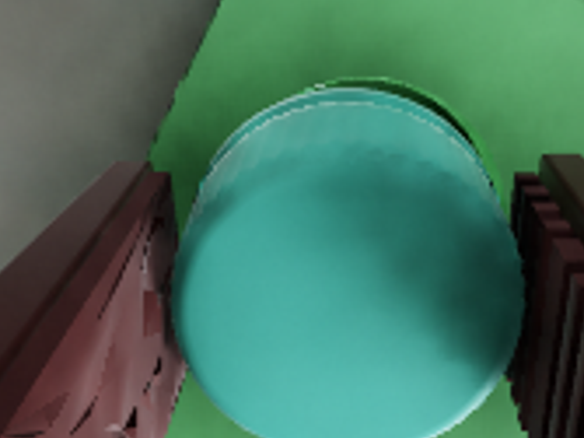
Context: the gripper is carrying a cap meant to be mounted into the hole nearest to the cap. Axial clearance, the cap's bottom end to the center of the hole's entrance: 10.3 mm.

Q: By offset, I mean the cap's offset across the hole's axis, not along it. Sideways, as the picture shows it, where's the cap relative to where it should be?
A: Too far left
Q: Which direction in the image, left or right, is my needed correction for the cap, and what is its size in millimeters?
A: Right, 2.3 mm
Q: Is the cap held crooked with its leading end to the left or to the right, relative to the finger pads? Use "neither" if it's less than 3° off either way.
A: neither
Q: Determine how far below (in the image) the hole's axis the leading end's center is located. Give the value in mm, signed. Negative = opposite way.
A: 0.2
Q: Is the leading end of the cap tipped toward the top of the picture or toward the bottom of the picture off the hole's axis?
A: up
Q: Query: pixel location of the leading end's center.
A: [345, 244]
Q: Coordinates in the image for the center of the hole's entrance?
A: [363, 226]
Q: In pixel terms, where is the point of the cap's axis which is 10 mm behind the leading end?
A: [346, 287]
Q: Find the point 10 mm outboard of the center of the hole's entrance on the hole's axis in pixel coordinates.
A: [366, 241]
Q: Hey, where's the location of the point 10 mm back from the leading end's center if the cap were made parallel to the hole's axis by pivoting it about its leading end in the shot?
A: [346, 263]
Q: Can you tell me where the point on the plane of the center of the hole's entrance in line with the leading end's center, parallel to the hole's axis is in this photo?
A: [344, 228]
